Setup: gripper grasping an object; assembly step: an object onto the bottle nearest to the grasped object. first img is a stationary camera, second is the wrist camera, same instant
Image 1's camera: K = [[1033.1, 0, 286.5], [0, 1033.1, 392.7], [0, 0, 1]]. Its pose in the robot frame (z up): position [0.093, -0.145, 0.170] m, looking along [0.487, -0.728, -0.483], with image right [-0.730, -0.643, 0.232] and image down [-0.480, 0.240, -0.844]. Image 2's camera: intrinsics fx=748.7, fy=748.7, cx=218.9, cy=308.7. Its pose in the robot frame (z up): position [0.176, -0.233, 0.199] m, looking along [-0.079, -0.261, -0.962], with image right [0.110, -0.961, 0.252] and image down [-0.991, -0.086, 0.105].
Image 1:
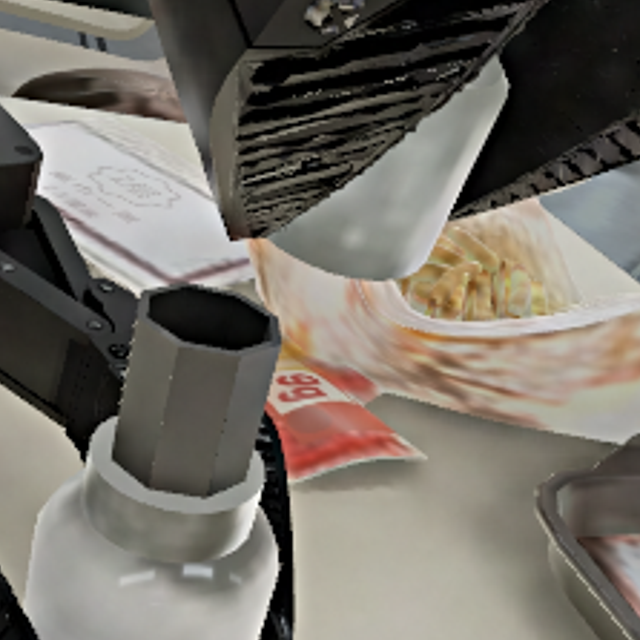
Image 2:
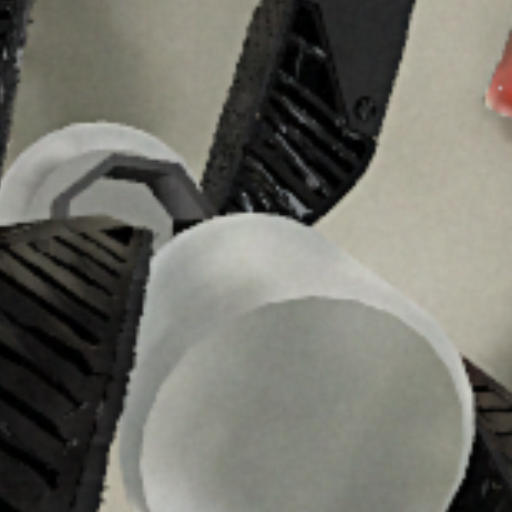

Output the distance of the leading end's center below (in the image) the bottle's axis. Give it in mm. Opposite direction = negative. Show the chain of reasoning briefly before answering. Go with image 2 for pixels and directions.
Leading end at (247, 339), bottle at (137, 238)
Gap along the axis ≈ 17.9 mm
Pushed straight on, it lands at (207, 319)
Its miss has a component of 81.7 px down in the image
Scale that way ≈ 7.86 px/mm
Offset = 81.7 / 7.86 = 10.4 mm
Final answer: 10.4
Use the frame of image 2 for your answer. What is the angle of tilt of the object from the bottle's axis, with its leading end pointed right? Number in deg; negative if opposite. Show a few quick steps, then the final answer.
Leading end at (247, 339)
20 mm back along its center line: (287, 418)
If it were straight, that would be at (318, 374)
The difference has a component of 28.5 px left
At about 11.66 px/mm, that's 28.5 / 11.66 = 2.4 mm
Its rear end leans asin(2.4 / 20) = 7° that way, so its leading end points right
Final answer: 7
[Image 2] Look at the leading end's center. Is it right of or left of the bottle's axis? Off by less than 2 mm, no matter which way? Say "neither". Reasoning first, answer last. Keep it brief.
Leading end at (247, 339), bottle at (137, 238)
Gap along the axis ≈ 17.9 mm
Pushed straight on, it lands at (207, 319)
Its miss has a component of 69.2 px right
Scale that way ≈ 7.74 px/mm
Offset = 69.2 / 7.74 = 8.9 mm
Final answer: Right
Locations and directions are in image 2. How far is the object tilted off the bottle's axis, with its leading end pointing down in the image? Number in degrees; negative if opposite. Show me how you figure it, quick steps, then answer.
Leading end at (247, 339)
20 mm back along its center line: (287, 418)
If it were straight, that would be at (318, 374)
The difference has a component of 43.1 px down in the image
At about 12.15 px/mm, that's 43.1 / 12.15 = 3.5 mm
Its rear end leans asin(3.5 / 20) = 10° that way, so its leading end points up in the image
Final answer: -10
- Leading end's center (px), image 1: (335, 217)
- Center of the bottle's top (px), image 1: (209, 317)
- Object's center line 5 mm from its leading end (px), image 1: (348, 186)
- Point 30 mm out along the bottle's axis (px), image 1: (256, 108)
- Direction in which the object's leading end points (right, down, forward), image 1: [-0.30, 0.71, 0.64]
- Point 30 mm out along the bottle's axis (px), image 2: (188, 244)
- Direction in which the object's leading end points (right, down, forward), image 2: [-0.13, -0.28, 0.95]
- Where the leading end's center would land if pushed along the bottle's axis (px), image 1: (303, 332)
